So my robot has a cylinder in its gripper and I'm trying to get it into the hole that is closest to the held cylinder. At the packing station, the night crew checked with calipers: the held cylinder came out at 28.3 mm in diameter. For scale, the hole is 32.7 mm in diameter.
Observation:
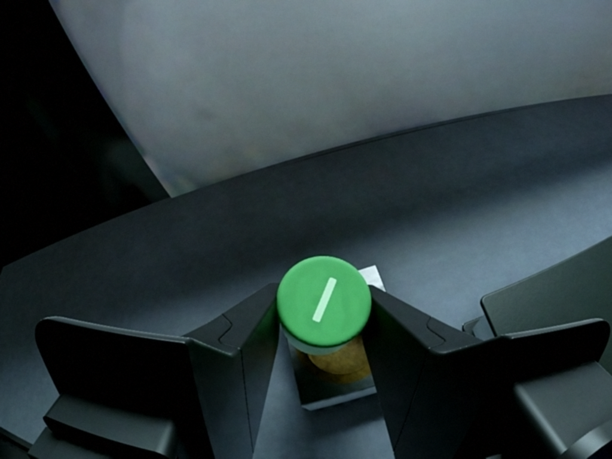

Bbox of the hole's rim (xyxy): [303, 302, 380, 374]
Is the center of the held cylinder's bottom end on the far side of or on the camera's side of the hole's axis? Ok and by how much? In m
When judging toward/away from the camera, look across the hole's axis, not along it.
Far side, 0.0040 m
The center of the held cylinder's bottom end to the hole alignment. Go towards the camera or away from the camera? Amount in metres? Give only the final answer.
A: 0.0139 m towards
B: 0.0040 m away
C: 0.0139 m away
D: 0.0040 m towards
D
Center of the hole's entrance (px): [341, 336]
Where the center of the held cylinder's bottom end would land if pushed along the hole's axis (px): [325, 333]
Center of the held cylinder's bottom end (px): [318, 318]
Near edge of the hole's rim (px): [355, 371]
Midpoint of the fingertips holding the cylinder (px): [315, 298]
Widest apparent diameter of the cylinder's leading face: 75 px
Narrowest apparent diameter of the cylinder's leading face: 72 px
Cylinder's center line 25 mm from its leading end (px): [323, 302]
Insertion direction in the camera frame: [0.20, 0.60, 0.78]
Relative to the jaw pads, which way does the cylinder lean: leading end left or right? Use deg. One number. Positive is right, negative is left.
0
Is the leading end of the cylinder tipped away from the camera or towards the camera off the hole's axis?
Away
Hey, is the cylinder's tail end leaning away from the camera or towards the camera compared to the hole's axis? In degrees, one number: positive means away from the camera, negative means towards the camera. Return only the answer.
-14
